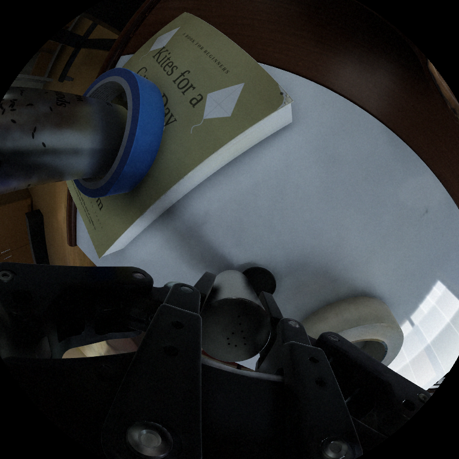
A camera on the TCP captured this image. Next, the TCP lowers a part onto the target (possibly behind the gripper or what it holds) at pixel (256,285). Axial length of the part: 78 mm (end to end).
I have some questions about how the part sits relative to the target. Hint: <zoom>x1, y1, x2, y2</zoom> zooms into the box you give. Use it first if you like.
<zoom>170, 220, 330, 380</zoom>
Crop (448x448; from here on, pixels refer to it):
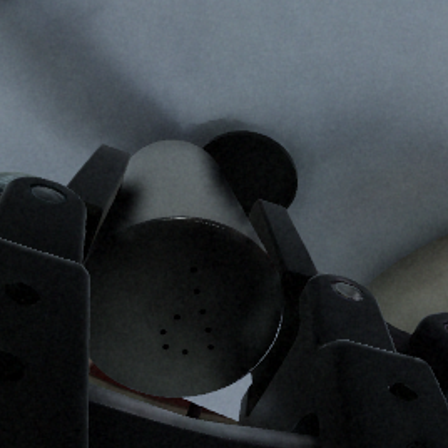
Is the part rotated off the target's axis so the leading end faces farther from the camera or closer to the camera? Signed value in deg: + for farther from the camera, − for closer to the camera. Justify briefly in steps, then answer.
If it were straight, the part would be seen about 38° from end-on
It's seen about 14° from end-on
Its rear end leans 38 - 14 = 24° closer to the camera, so its leading end points farther from the camera
=> 24
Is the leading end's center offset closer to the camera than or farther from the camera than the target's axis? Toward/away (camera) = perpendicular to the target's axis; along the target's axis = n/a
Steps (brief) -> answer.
Leading end at (171, 192), target at (243, 182)
Gap along the axis ≈ 8.8 mm
Pushed straight on, it lands at (179, 176)
Its miss has a component of 16.2 px farther from the camera
Scale that way ≈ 2.68 px/mm
Offset = 16.2 / 2.68 = 6.0 mm
=> Farther
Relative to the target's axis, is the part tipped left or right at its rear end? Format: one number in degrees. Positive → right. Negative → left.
9
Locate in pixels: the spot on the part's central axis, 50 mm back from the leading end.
(175, 252)
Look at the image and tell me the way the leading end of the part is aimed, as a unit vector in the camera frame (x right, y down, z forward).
[0.00, 0.08, 1.00]
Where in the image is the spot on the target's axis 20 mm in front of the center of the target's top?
(231, 222)
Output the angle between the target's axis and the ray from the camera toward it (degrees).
34 degrees
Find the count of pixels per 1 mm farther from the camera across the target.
2.8
